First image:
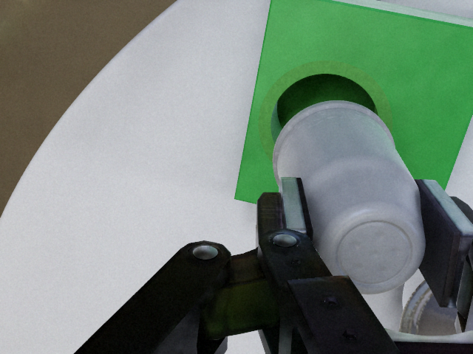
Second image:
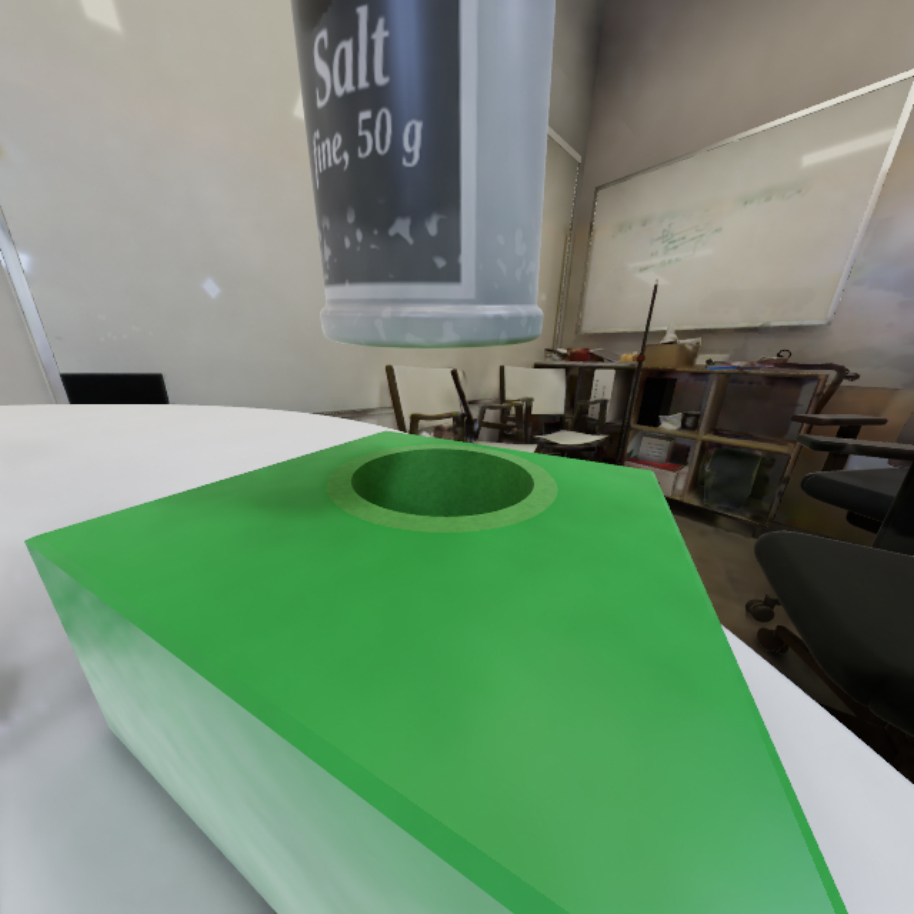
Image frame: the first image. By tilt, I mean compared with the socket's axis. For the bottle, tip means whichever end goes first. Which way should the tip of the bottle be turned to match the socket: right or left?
Right

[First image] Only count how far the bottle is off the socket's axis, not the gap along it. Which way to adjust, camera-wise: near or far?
Near.

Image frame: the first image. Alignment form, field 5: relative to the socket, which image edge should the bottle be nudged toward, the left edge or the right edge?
Left edge

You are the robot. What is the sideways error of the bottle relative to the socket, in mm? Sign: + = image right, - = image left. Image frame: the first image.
+3.9 mm
